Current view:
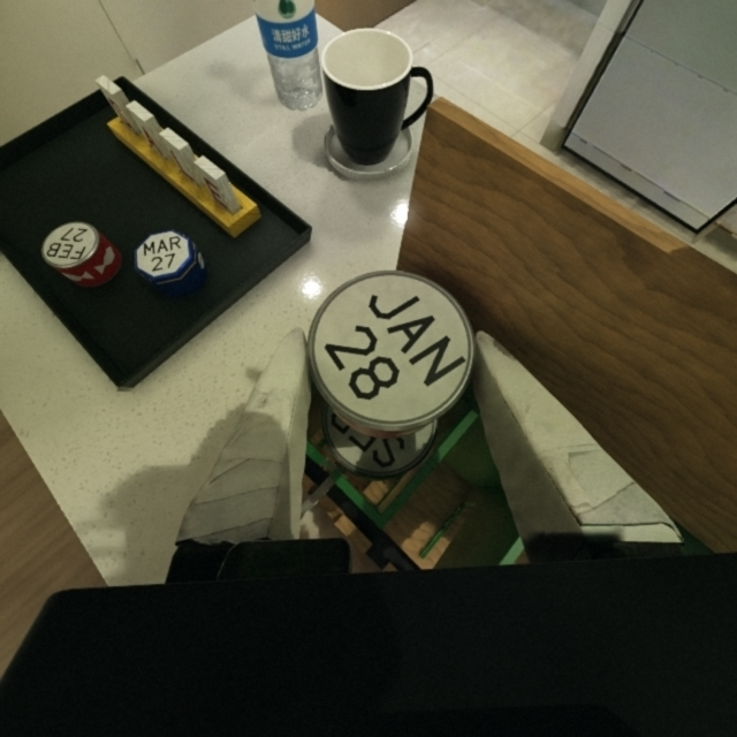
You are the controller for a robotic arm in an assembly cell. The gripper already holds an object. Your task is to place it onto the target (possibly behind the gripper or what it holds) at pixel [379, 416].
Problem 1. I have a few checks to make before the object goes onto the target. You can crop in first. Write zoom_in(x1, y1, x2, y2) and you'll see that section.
zoom_in(230, 270, 530, 570)
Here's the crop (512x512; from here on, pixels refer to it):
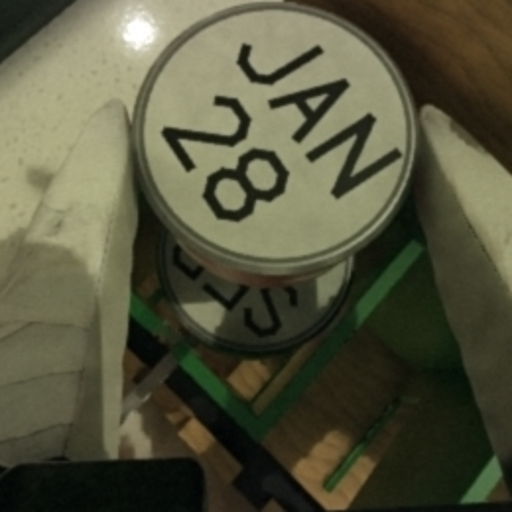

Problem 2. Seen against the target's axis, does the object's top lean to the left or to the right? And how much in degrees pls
0°

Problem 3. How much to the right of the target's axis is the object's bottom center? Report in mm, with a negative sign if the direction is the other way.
3

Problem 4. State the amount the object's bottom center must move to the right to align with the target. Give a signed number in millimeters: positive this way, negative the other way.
-3

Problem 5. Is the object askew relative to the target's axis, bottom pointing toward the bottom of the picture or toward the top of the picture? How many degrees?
Up, 4°

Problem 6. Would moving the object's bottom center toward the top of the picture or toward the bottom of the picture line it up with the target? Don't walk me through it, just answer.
Down

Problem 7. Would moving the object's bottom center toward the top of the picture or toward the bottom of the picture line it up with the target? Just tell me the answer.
Down
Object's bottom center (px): (267, 175)
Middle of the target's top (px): (254, 251)
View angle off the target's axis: 12°
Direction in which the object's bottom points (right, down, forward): [0.01, 0.26, 0.97]
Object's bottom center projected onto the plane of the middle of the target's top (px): (264, 200)
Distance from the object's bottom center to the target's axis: 15 mm
